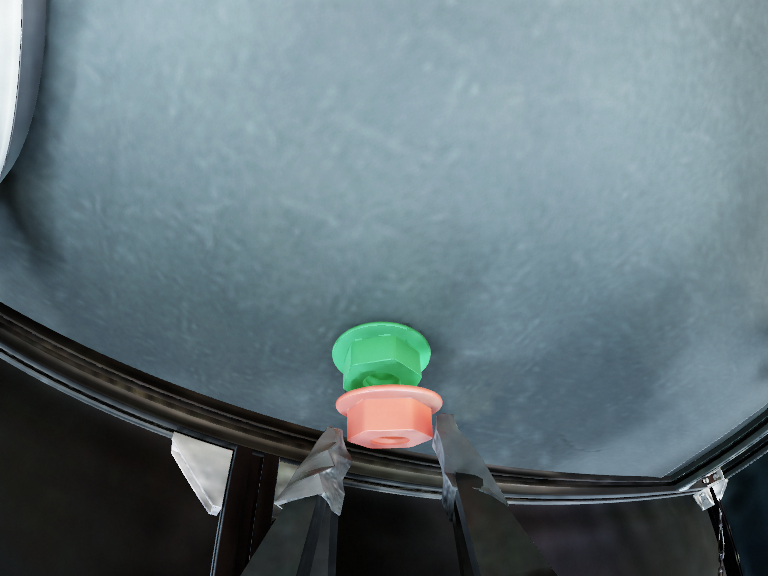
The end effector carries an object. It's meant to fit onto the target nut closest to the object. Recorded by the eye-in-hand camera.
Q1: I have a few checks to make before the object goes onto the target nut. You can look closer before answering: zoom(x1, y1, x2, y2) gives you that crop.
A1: zoom(330, 330, 490, 490)
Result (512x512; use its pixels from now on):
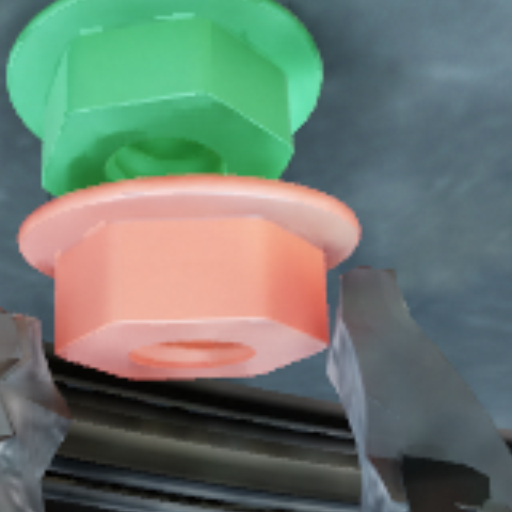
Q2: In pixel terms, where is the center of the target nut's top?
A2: [164, 173]
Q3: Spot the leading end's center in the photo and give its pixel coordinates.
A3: [188, 233]
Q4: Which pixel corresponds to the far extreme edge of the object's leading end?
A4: [188, 282]
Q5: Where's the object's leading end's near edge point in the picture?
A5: [190, 170]
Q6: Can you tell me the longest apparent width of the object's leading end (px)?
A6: 341 px
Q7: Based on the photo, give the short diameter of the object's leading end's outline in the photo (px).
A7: 111 px
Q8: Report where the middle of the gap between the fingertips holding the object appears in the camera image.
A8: [194, 303]
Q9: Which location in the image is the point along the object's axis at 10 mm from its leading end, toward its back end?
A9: [191, 327]
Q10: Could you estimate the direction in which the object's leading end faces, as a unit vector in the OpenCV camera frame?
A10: [-0.02, -0.80, 0.59]
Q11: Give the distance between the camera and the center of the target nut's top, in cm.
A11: 12.6 cm
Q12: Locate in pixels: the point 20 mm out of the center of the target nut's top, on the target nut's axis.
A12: [165, 346]
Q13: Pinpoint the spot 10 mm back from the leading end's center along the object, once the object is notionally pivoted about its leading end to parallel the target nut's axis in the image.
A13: [190, 320]
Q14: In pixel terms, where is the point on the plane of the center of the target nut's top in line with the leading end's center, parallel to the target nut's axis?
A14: [187, 184]
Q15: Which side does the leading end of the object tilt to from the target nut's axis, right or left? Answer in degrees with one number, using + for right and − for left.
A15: 0
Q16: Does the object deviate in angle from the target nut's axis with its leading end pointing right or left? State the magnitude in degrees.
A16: 0°
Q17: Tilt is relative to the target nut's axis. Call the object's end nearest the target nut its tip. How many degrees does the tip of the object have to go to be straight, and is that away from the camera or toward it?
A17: 12°, away from the camera
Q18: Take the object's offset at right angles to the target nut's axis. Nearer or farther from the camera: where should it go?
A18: nearer
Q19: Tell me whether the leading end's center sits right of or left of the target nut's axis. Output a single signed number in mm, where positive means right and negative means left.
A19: 2
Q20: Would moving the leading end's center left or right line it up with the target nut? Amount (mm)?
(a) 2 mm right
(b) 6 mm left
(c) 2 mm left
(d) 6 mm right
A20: c
